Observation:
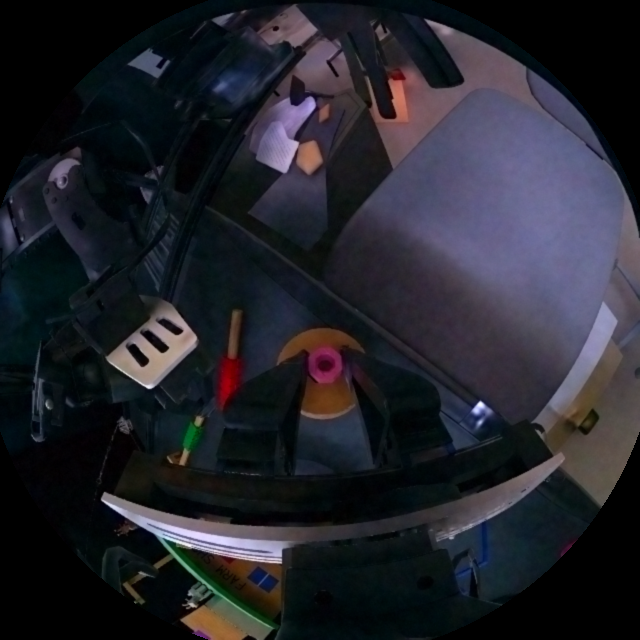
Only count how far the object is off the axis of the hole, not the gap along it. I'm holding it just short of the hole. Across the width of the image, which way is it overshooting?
To the right.
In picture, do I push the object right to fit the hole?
No
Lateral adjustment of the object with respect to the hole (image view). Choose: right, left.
Left
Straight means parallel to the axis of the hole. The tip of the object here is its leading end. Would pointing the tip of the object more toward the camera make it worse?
No
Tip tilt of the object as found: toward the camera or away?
As found, the tip is tilted 7° away from the camera.
